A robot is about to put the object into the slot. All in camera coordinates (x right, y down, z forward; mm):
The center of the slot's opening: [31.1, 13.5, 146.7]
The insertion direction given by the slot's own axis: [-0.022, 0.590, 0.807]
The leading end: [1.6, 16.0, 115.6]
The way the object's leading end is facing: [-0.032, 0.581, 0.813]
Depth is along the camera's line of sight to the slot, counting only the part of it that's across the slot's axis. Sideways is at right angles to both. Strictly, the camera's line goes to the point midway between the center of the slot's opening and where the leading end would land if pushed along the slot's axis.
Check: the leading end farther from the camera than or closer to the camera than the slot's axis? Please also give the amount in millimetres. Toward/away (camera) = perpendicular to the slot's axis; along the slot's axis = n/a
28 mm closer
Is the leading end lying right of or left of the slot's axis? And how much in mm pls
23 mm left
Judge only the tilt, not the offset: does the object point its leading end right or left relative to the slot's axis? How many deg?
1° left
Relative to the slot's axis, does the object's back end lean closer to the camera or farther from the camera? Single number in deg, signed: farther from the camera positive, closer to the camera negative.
0
